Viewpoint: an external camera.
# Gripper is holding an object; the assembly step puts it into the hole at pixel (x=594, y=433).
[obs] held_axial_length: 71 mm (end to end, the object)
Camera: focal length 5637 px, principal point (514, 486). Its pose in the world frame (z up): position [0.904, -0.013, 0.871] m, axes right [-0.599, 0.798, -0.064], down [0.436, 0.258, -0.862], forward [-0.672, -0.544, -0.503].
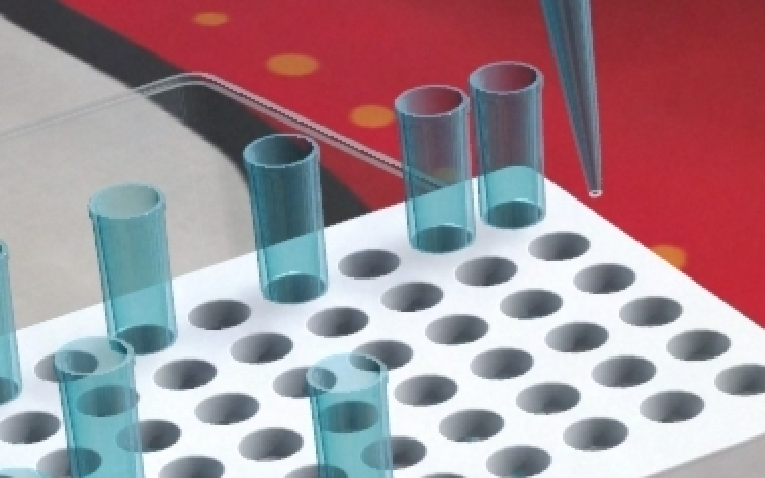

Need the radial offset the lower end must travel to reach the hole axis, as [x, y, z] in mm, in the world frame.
[3.9, 0.7, 0.0]
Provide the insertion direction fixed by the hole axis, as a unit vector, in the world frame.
[0.00, 0.00, -1.00]
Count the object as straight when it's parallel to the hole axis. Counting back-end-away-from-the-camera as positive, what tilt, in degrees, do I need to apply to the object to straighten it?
3 degrees
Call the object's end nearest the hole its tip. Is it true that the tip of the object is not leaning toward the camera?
Yes
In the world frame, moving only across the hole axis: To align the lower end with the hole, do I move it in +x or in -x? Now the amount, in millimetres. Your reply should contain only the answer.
+x, 3.9 mm
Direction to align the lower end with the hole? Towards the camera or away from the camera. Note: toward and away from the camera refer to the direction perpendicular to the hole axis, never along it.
towards
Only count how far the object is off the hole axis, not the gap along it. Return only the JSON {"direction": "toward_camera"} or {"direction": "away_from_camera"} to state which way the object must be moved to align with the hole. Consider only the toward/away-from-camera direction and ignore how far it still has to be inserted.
{"direction": "toward_camera"}
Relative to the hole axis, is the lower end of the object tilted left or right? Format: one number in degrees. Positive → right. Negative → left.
5
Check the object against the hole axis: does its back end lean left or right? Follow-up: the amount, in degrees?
left, 5°
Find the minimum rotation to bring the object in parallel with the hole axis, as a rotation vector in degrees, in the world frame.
[-2, -5, 0]
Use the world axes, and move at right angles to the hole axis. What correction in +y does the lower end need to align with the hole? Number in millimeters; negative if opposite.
0.7
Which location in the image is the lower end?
(595, 193)
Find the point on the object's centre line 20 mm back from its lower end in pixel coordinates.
(571, 41)
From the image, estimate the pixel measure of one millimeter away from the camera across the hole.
4.3
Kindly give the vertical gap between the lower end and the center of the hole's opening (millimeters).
29.4 mm
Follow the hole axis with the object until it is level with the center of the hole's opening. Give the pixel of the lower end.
(609, 417)
